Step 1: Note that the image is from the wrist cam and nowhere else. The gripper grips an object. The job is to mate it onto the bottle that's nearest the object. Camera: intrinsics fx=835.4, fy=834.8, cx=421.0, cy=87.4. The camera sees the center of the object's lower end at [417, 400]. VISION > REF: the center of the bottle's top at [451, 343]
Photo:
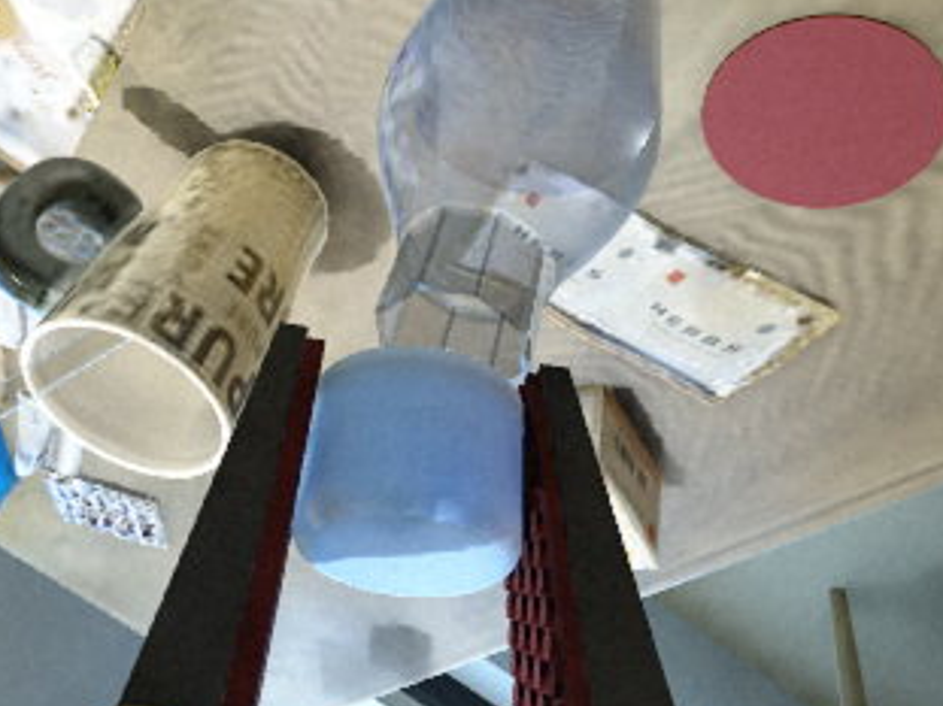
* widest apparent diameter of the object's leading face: 209 px
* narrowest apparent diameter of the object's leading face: 110 px
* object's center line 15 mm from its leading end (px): [409, 500]
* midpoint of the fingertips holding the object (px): [412, 414]
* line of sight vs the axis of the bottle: 50.1 degrees
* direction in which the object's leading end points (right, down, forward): [0.07, -0.64, 0.77]
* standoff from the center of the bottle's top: 9 mm
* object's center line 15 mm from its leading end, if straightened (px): [389, 489]
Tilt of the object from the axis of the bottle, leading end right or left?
left
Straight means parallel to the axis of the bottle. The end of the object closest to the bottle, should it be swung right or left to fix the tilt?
It should be swung right.
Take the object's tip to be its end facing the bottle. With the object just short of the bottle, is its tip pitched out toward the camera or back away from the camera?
Out toward the camera
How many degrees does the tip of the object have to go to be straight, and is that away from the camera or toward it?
5.7°, away from the camera
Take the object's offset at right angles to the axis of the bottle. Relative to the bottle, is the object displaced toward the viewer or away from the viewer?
Away from the viewer
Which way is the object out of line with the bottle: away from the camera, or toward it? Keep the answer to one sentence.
It is out of line away from the camera.
